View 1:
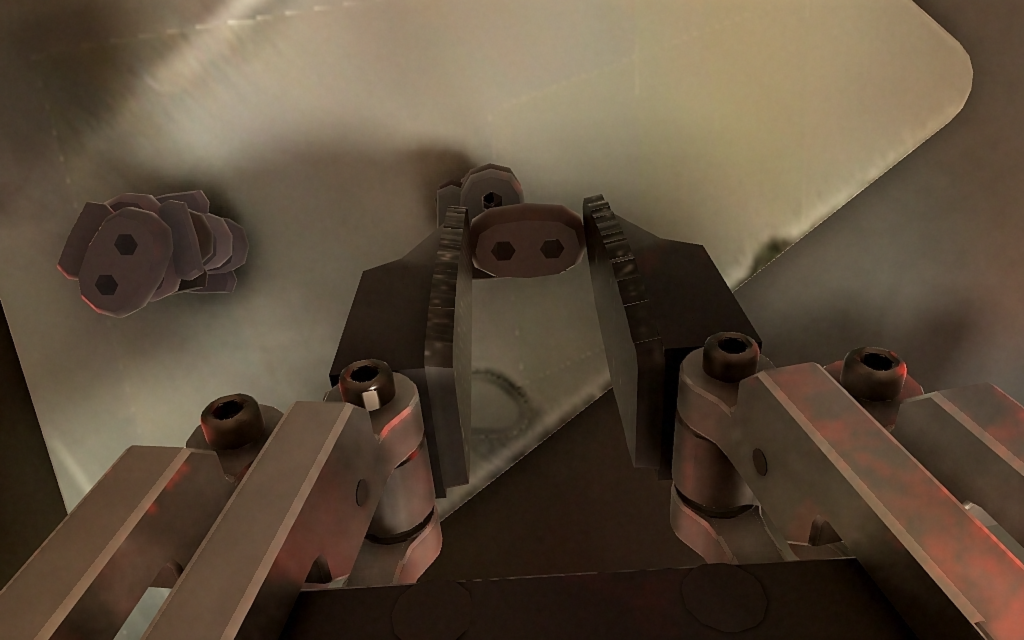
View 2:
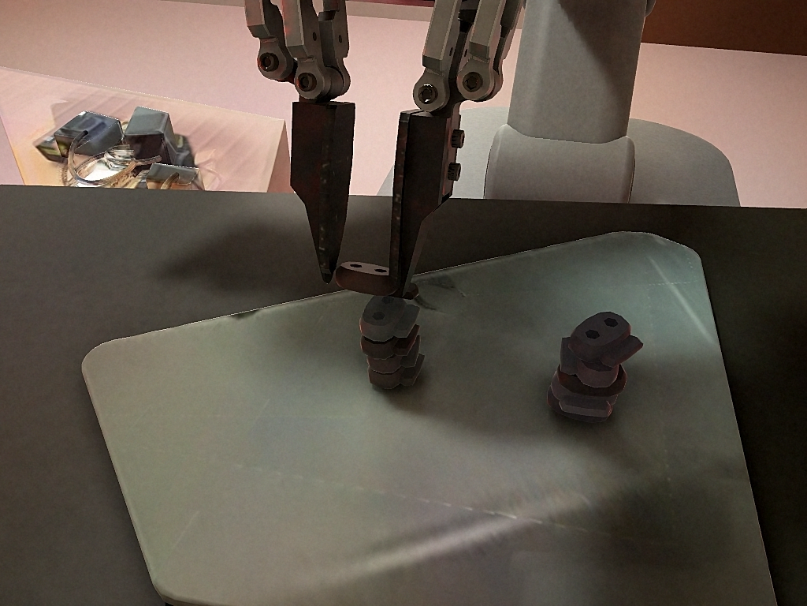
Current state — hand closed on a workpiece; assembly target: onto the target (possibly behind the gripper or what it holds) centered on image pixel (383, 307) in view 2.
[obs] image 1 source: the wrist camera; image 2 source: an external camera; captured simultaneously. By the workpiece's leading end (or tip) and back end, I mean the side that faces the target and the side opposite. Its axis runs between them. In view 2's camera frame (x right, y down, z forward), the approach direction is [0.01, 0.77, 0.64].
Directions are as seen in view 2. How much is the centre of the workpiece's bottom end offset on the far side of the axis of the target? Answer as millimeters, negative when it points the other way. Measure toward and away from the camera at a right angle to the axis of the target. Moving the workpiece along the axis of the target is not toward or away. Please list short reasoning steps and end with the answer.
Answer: Leading end at (366, 288), target at (383, 307)
Gap along the axis ≈ 6.0 mm
Pushed straight on, it lands at (367, 301)
Its miss has a component of 6.7 px farther from the camera
Scale that way ≈ 1.85 px/mm
Offset = 6.7 / 1.85 = 3.6 mm
Answer: 3.6
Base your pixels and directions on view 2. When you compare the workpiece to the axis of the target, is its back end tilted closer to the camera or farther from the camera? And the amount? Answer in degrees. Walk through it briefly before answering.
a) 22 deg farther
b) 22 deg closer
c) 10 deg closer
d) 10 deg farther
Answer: If it were straight, the workpiece would be seen about 51° from end-on
It's seen about 73° from end-on
Its back end leans 73 - 51 = 22° farther from the camera, so its leading end points closer to the camera
Answer: a
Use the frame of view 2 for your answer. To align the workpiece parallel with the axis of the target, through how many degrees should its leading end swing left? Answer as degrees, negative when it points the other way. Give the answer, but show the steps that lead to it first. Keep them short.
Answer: Leading end at (366, 288)
10 mm back along its center line: (369, 260)
If it were straight, that would be at (364, 265)
The difference has a component of 4.5 px right
At about 2.97 px/mm, that's 4.5 / 2.97 = 1.5 mm
Its back end leans asin(1.5 / 10) = 9° that way, so its leading end points left
Answer: -9
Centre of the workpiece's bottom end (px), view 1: (526, 232)
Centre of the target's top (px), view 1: (492, 225)
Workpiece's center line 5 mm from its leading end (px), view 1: (527, 244)
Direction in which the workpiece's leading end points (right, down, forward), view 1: [-0.02, -0.56, 0.83]
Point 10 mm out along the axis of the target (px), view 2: (382, 285)
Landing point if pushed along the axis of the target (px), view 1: (525, 230)
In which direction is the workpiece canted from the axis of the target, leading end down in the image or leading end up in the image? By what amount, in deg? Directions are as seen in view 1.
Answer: 23 deg up
